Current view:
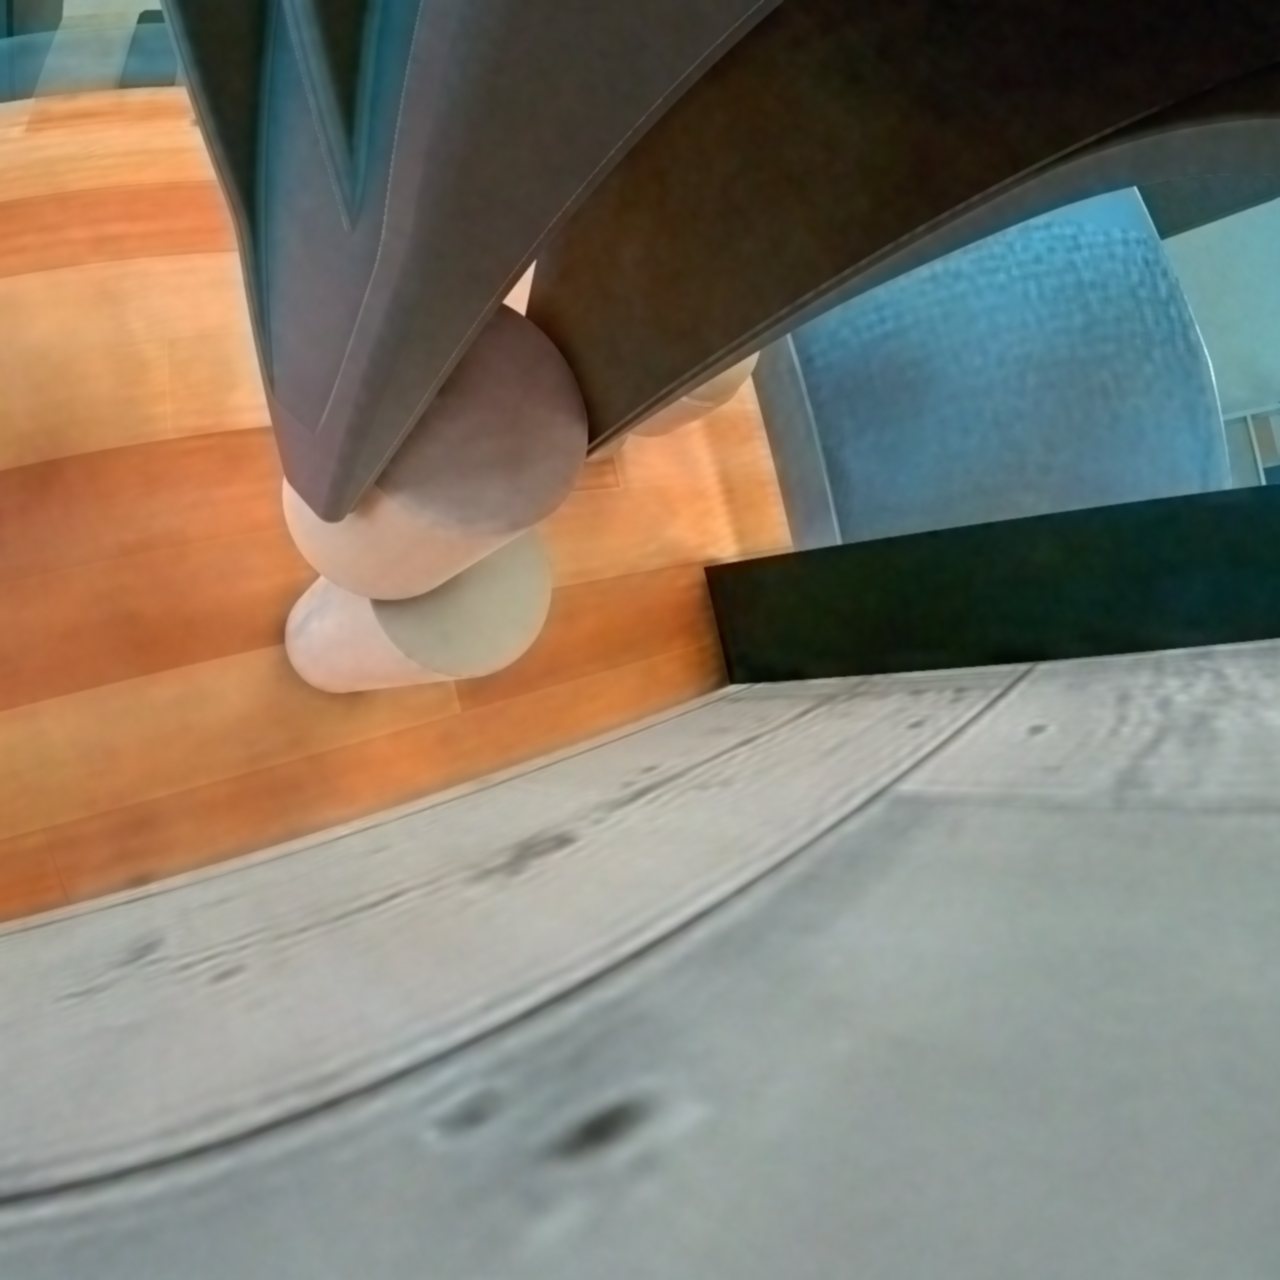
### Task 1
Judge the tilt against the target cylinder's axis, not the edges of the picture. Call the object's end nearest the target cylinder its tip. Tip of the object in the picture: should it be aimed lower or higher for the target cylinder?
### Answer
higher
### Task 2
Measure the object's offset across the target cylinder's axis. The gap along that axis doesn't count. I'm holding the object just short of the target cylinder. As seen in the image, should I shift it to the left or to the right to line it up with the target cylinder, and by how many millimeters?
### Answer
To the right, 13.4 mm
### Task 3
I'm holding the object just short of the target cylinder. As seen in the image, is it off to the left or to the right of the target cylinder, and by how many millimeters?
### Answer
To the left, 13.4 mm
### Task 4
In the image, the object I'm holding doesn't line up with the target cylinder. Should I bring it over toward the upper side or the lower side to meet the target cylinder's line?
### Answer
lower
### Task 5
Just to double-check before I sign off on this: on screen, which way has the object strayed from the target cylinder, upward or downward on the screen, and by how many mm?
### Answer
Upward, 9.0 mm
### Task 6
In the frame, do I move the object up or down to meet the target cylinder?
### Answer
down
